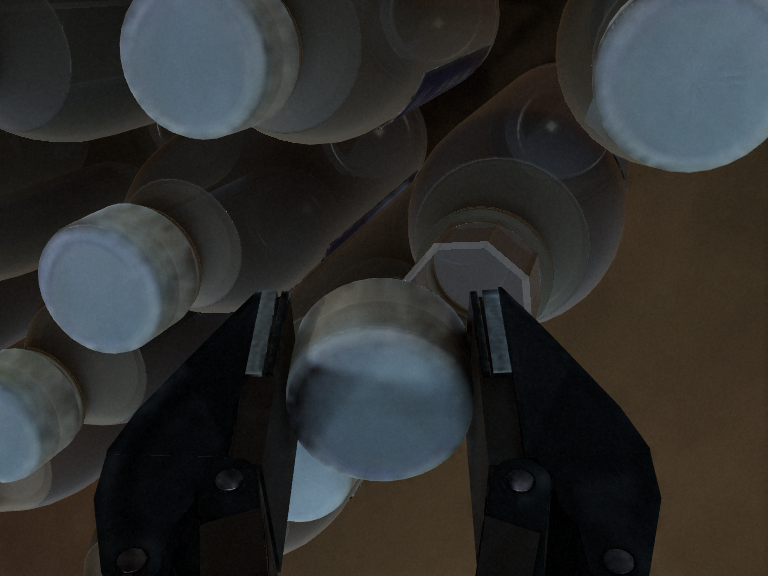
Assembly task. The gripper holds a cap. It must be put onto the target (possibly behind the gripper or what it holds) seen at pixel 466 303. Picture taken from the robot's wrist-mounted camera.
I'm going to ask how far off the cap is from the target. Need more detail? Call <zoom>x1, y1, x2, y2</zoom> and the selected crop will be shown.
<zoom>150, 116, 610, 576</zoom>
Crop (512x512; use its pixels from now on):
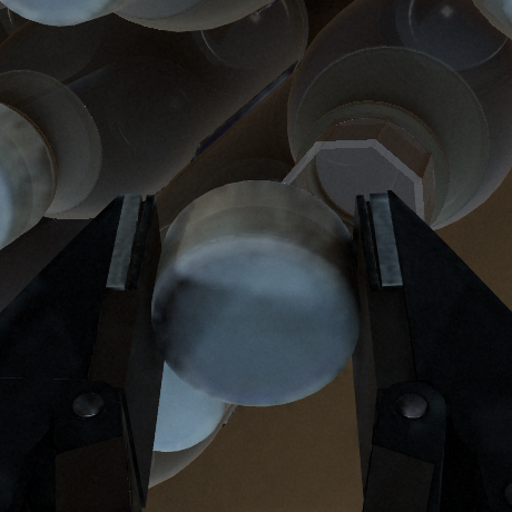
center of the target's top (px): x=352, y=208
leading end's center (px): x=258, y=264
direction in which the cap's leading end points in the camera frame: [0.03, -0.48, 0.88]
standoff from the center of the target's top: 17 mm
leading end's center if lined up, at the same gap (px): x=331, y=246
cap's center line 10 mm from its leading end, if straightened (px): x=239, y=291
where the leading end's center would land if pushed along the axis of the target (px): x=285, y=225
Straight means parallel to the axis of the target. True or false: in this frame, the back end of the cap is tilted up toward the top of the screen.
False
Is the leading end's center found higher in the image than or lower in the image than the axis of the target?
lower
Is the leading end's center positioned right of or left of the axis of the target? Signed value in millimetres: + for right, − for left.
-12
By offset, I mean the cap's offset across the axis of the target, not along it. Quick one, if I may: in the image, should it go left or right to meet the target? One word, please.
right
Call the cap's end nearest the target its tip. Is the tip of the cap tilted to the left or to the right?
The tip is tilted to the left.
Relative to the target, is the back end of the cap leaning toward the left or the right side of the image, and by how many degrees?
Toward the right side, 15 degrees
